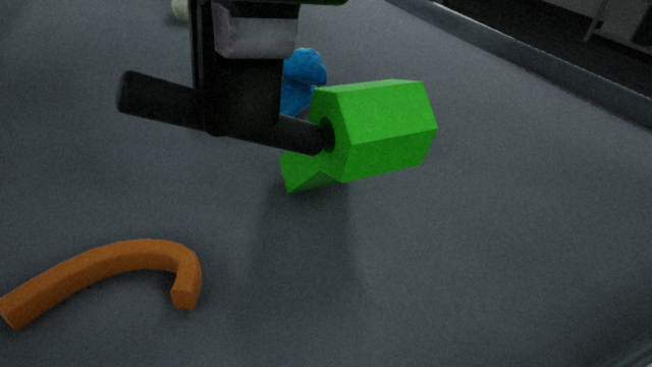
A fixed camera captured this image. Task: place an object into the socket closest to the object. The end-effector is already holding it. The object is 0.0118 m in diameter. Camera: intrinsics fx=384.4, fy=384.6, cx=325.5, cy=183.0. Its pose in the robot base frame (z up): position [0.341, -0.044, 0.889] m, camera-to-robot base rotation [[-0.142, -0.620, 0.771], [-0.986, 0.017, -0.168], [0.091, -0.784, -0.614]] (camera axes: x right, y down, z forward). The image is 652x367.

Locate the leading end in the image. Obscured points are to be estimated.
[318, 141]
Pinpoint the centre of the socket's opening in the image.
[326, 135]
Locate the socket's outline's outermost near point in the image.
[334, 133]
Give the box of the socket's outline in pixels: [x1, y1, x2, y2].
[318, 116, 335, 153]
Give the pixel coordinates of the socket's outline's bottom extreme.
[329, 153]
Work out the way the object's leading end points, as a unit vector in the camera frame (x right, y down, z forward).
[0.77, 0.13, 0.62]
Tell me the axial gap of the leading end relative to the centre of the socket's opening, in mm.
3 mm
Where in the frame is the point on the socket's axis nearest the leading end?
[318, 136]
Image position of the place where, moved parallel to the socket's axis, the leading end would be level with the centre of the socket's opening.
[325, 139]
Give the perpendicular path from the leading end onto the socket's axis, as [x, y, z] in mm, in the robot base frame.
[-0.1, 0.0, 2.2]
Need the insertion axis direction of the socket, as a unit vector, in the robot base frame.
[0.31, -0.95, 0.00]
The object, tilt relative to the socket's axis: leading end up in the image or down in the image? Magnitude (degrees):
Down, 20 deg
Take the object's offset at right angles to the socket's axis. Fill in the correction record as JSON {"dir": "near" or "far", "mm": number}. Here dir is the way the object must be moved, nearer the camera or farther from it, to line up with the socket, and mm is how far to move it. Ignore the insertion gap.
{"dir": "near", "mm": 1}
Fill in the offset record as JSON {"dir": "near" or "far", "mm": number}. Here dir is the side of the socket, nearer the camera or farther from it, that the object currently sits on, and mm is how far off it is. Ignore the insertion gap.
{"dir": "far", "mm": 1}
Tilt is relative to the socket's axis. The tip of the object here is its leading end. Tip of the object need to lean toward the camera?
Yes
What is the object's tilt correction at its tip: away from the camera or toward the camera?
The tip needs 15° toward the camera.
